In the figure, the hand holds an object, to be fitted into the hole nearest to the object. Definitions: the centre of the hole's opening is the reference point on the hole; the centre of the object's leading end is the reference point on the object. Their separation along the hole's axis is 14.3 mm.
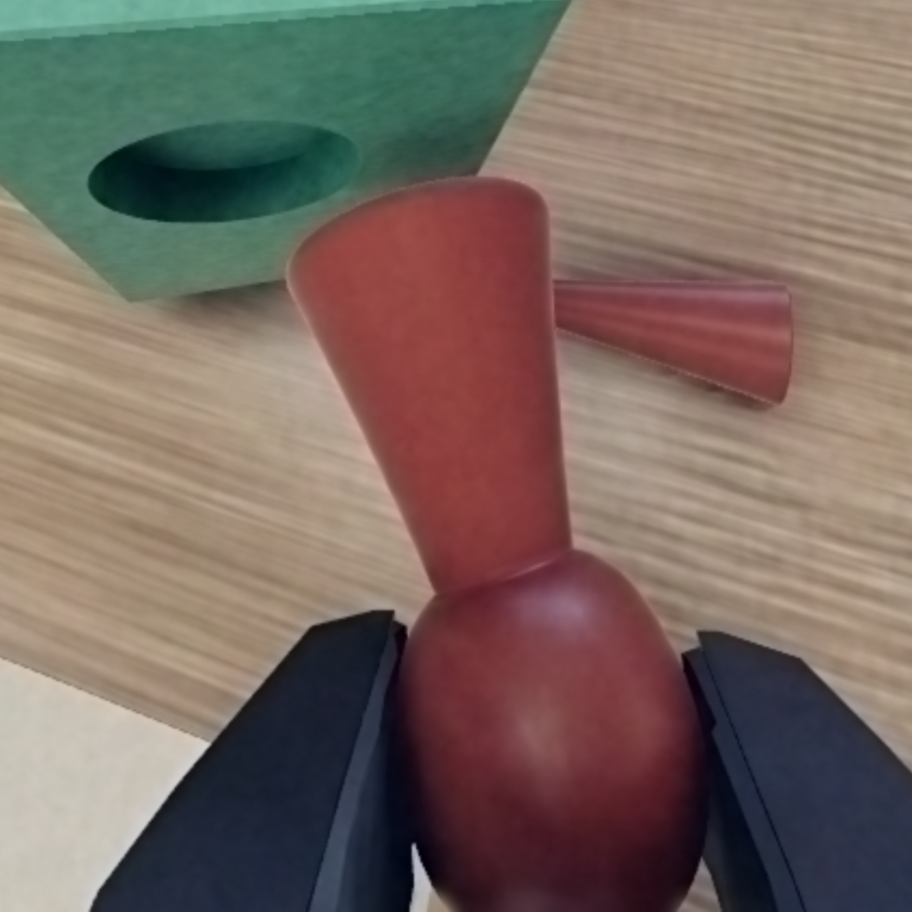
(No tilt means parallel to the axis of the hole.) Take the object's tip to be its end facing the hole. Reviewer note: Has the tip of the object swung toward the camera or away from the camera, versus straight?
The tip has swung 6° away from the camera.
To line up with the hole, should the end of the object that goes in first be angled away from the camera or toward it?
toward
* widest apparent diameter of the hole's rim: 276 px
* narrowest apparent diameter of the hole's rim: 99 px
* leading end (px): (417, 234)
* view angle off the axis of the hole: 68 deg
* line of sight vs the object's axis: 70 deg
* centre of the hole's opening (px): (233, 179)
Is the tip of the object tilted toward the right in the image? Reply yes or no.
no
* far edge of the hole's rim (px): (249, 218)
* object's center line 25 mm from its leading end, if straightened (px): (451, 419)
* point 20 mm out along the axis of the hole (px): (241, 311)
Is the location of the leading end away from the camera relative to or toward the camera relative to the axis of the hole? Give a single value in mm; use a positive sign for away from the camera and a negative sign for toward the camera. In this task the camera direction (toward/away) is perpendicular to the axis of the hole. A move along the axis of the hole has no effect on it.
-4.0
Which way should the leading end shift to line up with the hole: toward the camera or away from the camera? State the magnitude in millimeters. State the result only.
away, 4.0 mm
